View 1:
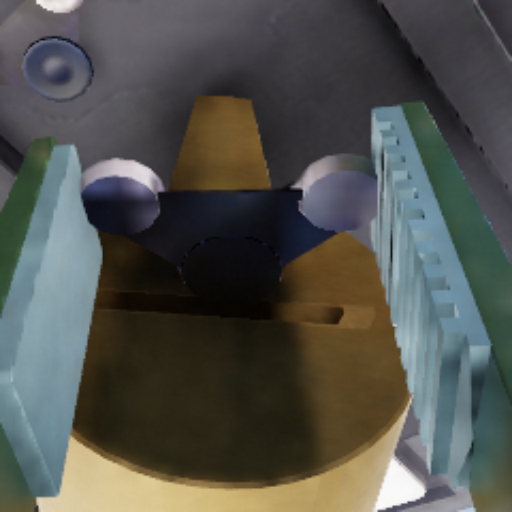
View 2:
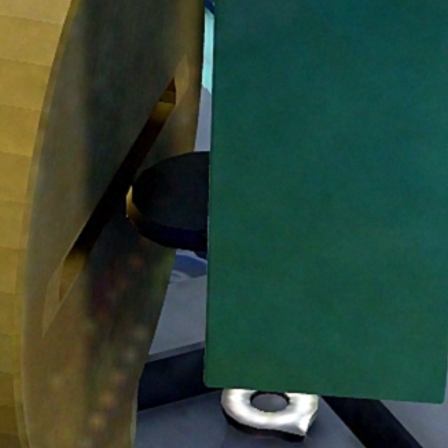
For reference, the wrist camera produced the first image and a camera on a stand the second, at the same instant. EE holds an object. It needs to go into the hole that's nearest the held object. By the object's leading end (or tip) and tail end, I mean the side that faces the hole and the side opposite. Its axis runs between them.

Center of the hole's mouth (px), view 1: [217, 307]
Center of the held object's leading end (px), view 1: [231, 302]
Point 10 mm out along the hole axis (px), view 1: [221, 264]
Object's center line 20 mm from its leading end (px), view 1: [230, 216]
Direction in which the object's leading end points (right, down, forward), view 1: [0.05, 0.75, 0.65]
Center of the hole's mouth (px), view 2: [121, 181]
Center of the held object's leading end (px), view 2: [126, 194]
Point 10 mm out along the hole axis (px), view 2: [209, 196]
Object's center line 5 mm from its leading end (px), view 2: [171, 197]
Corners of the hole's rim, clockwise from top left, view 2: [177, 70], [175, 104], [59, 305], [59, 268]
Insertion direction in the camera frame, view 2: [-0.98, -0.16, 0.15]
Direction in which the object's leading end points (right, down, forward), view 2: [-0.99, -0.06, 0.11]
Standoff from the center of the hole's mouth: 1.3 mm
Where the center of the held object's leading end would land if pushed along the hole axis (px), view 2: [114, 193]
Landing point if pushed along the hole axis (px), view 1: [231, 307]
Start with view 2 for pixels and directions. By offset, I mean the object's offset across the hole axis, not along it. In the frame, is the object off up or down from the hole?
down
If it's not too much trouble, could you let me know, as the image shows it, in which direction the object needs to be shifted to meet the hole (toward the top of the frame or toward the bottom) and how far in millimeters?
Toward the top of the frame, 1.4 mm
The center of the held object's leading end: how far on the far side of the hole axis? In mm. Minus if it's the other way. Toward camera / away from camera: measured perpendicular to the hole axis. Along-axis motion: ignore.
-2.0
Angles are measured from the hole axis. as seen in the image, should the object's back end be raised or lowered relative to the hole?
it should be lowered.
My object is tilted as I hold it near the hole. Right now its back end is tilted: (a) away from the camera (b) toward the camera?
a
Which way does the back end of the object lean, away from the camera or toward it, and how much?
Away from the camera, 2 degrees.
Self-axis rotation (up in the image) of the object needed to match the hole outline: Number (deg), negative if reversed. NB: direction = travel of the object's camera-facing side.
1
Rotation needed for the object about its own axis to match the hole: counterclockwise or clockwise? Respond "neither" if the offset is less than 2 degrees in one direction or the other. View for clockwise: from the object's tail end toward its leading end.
neither
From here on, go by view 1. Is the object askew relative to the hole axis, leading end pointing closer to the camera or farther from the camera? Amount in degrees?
4 degrees farther
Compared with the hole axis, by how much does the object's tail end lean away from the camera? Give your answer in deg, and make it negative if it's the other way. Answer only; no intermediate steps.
-4
